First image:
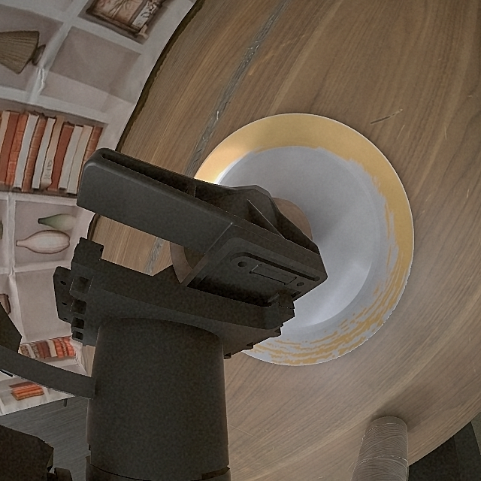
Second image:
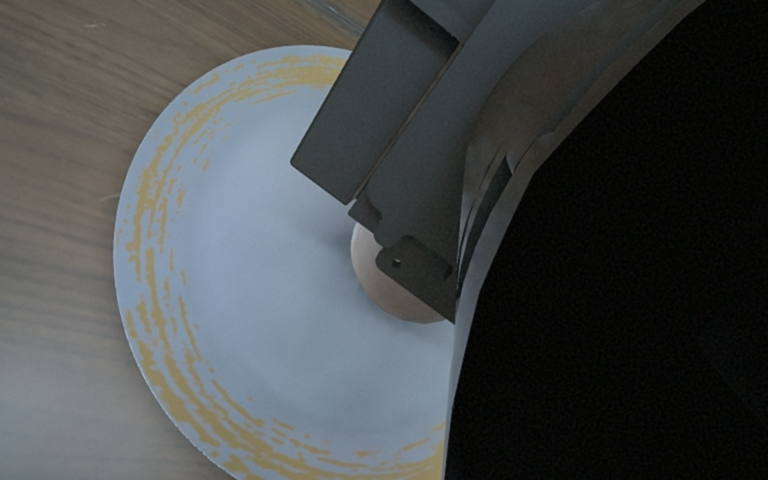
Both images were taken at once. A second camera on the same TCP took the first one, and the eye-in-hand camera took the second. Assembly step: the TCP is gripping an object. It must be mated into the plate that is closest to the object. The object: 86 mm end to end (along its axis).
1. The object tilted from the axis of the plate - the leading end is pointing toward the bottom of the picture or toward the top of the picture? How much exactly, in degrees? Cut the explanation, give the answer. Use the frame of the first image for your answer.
up, 4°

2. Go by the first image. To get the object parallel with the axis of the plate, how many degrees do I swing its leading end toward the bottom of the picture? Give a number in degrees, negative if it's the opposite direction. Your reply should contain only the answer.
+4

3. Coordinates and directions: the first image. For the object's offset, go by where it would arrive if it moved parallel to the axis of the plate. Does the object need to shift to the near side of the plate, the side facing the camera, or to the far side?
far

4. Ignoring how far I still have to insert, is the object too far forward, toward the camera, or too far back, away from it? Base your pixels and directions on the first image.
It's too far forward.

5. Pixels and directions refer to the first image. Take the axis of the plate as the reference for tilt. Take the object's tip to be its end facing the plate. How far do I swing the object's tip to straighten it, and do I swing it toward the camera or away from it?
11°, away from the camera

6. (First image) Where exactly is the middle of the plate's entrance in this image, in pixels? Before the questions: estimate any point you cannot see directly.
[273, 239]

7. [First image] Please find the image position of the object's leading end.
[276, 239]

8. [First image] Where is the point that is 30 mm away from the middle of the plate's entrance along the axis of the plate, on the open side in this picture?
[258, 239]

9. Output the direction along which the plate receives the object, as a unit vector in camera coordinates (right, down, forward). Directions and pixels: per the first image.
[0.54, 0.00, 0.84]

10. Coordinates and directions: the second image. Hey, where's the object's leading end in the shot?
[412, 258]

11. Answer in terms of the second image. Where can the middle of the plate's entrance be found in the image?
[388, 246]

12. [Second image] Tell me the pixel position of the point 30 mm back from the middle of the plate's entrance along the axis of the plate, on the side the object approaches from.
[418, 232]

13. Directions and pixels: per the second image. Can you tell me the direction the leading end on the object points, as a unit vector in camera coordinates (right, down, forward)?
[-0.39, 0.42, 0.82]

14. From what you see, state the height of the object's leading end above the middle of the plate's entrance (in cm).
1.90 cm

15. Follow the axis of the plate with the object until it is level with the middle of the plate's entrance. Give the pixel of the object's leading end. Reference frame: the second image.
[393, 265]

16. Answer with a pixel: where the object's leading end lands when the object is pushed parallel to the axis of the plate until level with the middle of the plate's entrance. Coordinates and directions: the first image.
[284, 239]
